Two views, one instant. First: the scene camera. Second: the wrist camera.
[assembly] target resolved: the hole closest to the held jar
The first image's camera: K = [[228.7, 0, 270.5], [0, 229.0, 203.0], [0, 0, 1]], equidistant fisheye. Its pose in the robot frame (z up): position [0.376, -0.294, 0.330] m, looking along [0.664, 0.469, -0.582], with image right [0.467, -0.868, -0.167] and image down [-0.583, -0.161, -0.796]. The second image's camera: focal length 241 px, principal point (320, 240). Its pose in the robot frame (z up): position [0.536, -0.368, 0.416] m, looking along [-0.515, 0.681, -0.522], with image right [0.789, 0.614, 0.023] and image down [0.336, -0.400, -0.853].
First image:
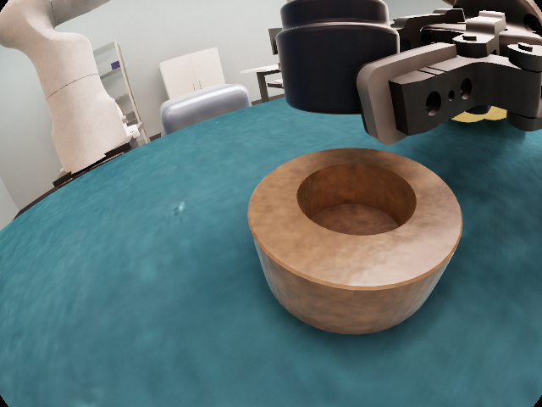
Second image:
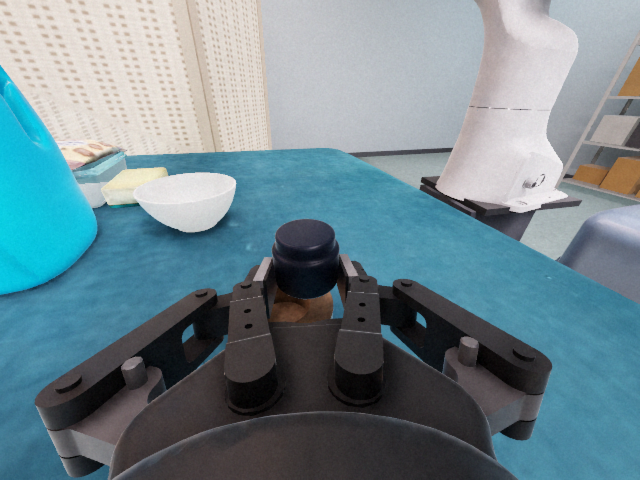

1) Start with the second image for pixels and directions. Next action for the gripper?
Shift the held jar 17.7 mm left and 6.0 mm farther from the camera. Then push it straight in.
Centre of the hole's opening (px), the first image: (357, 191)
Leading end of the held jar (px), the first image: (342, 100)
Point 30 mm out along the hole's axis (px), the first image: (357, 101)
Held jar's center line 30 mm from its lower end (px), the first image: (334, 16)
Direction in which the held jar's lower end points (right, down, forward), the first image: [0.15, 0.78, 0.60]
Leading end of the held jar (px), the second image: (307, 277)
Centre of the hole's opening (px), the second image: (282, 302)
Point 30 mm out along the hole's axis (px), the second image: (279, 269)
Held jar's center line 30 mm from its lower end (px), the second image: (305, 238)
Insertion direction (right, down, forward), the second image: [-0.02, 0.85, 0.52]
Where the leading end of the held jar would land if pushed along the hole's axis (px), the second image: (307, 306)
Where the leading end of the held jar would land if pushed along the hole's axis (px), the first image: (344, 165)
